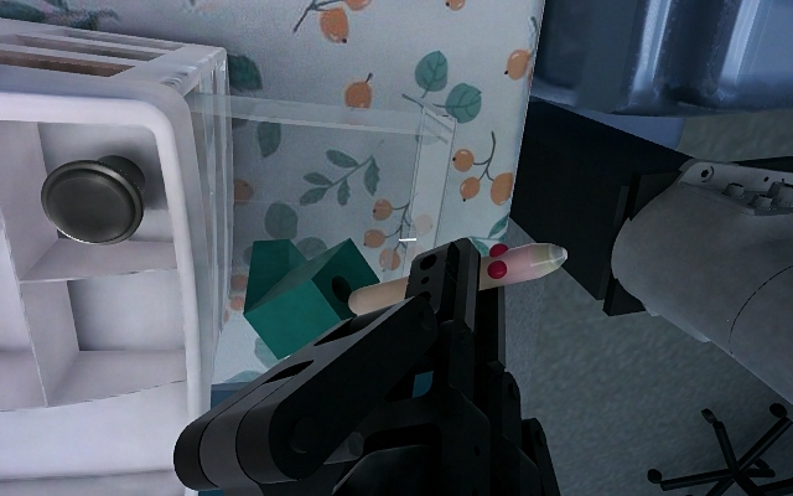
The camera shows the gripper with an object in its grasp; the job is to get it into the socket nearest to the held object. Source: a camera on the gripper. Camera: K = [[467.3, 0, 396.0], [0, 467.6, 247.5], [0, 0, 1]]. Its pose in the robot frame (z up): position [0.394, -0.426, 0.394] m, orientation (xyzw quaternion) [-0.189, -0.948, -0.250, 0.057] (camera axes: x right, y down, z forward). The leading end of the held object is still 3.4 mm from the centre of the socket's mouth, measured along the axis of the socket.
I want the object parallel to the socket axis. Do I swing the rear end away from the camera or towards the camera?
Away
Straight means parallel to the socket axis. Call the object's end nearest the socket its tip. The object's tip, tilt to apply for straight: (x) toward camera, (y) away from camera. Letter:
x
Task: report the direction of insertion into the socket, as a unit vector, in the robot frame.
[0.87, 0.30, -0.39]
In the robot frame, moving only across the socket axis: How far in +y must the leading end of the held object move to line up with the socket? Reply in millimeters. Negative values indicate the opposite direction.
-5
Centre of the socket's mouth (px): (341, 289)
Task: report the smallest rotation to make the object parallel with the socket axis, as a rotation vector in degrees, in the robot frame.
[4, -10, 2]
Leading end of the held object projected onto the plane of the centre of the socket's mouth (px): (346, 306)
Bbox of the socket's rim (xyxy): [331, 275, 351, 302]
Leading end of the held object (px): (351, 304)
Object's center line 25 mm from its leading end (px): (397, 293)
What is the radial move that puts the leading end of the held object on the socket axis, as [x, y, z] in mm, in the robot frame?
[-0.9, -5.3, -6.0]
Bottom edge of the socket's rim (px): (348, 302)
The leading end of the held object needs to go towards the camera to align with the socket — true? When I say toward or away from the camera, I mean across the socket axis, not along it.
No
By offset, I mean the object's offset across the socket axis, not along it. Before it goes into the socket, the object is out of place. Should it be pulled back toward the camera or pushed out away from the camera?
Pushed out
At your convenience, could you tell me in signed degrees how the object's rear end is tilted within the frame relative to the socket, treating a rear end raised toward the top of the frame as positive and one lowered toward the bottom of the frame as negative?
-8°
